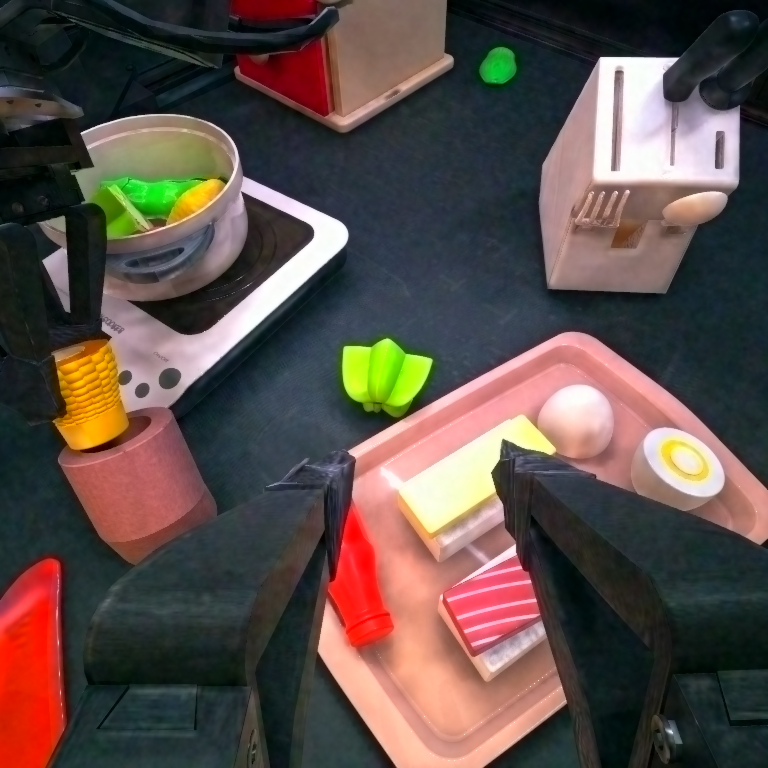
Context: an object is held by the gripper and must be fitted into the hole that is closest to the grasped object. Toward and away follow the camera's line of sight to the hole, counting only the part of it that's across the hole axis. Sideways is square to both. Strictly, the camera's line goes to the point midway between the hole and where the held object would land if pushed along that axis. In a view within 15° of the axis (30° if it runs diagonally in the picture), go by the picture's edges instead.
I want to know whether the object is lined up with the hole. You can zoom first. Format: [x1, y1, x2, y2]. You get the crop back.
[20, 340, 200, 520]
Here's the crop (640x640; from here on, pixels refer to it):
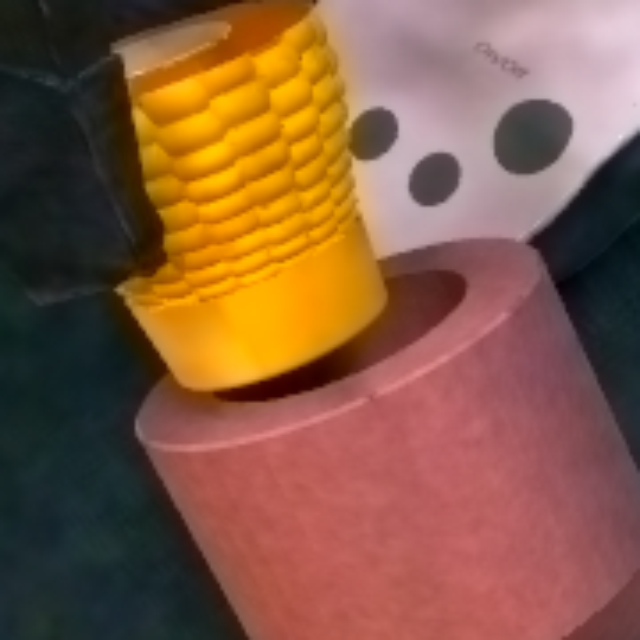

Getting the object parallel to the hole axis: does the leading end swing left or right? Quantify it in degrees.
Right, 1.3 degrees

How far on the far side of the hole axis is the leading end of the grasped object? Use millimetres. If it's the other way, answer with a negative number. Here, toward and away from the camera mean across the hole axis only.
-2.0

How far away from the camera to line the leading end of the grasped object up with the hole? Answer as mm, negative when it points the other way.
2.0

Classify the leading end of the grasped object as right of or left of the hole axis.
Left

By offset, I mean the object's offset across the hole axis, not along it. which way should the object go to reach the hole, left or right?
right
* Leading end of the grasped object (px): (285, 339)
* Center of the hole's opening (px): (342, 333)
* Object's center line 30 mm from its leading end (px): (183, 125)
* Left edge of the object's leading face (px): (178, 384)
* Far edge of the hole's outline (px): (324, 300)
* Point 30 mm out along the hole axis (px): (239, 126)
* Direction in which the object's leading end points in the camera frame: [0.24, 0.90, 0.38]
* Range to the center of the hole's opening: 30.2 cm
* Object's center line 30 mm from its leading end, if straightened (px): (177, 127)
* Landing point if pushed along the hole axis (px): (296, 359)
